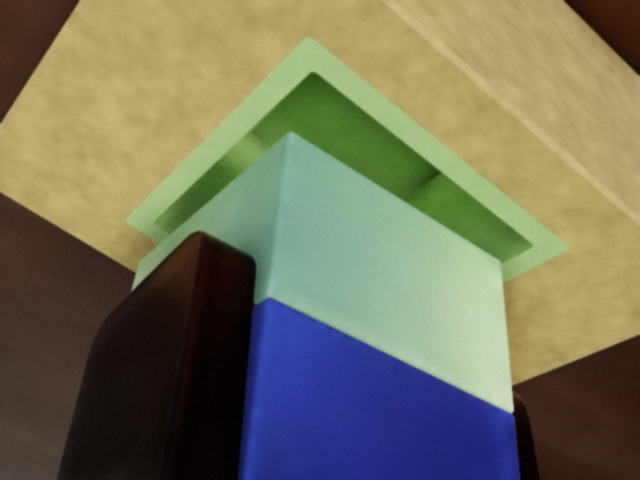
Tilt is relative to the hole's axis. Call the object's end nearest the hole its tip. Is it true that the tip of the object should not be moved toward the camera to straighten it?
Yes

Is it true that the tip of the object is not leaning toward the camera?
No

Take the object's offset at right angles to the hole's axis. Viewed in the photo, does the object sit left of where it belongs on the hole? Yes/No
Yes

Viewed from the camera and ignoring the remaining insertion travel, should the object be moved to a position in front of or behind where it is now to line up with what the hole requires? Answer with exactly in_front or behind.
in_front

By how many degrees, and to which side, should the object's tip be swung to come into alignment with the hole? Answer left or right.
7 degrees, right
